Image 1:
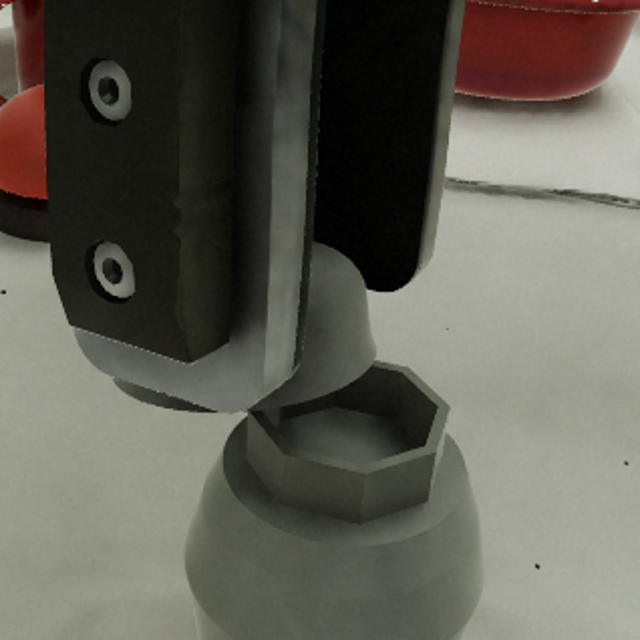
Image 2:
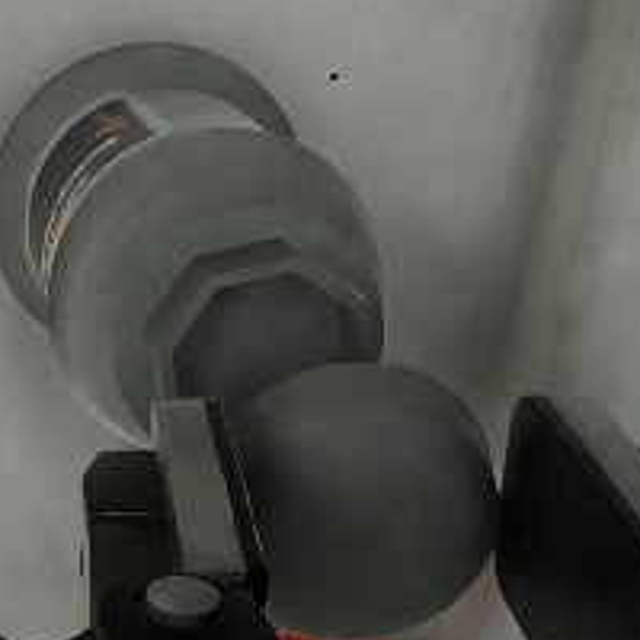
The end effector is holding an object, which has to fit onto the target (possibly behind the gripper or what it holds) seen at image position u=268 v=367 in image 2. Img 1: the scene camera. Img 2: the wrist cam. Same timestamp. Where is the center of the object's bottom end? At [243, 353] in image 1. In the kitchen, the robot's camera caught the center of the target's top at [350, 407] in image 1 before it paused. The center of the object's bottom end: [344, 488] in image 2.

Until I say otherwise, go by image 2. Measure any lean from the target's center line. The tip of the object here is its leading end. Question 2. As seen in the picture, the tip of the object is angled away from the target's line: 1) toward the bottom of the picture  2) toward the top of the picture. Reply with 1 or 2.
2

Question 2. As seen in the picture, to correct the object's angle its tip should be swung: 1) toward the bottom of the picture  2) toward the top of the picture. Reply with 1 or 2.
1

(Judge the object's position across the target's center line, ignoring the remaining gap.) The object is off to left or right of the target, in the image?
Right

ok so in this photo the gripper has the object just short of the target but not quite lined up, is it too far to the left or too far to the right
too far to the right

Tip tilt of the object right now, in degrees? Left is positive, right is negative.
-6°

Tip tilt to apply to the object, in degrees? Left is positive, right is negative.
+6°

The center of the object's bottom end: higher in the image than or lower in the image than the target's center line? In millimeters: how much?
lower, 11 mm

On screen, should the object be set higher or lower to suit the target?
higher
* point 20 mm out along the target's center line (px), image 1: [365, 254]
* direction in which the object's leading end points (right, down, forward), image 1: [0.05, 0.91, 0.42]
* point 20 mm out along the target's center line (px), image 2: [323, 441]
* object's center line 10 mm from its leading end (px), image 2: [363, 546]
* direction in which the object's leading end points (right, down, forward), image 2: [-0.02, -0.54, 0.84]
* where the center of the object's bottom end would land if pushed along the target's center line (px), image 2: [324, 460]
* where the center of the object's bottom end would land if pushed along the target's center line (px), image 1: [241, 406]

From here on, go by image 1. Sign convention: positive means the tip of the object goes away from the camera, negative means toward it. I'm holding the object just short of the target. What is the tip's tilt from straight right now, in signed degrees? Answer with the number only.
-10
